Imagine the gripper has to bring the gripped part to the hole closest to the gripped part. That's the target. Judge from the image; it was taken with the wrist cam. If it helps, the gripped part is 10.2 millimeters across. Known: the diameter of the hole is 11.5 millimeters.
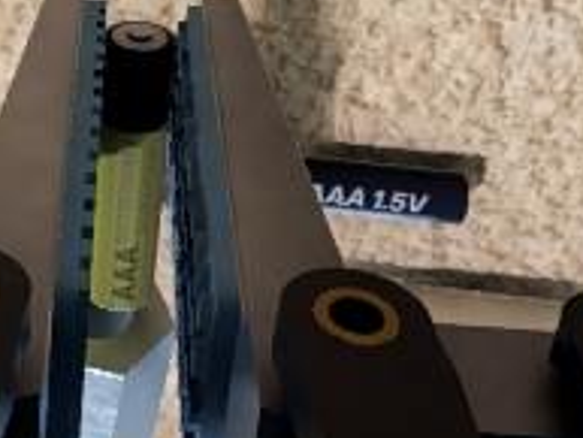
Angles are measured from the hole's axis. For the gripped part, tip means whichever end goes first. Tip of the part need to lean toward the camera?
No

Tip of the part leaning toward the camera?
Yes

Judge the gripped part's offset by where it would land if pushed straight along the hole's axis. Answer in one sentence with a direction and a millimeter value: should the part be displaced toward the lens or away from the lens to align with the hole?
It should be displaced 2 mm toward the lens.

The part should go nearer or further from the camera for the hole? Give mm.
Nearer, 2 mm.

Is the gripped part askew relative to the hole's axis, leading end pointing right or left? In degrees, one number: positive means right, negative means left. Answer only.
+4

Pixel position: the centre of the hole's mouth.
[94, 307]

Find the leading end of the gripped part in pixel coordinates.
[118, 289]

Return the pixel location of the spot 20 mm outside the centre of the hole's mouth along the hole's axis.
[110, 209]

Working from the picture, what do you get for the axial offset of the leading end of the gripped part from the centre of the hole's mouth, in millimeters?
2 mm

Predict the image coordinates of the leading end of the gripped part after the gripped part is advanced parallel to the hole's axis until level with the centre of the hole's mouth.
[116, 299]

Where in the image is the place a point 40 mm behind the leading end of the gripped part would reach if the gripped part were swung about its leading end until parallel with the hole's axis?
[157, 75]
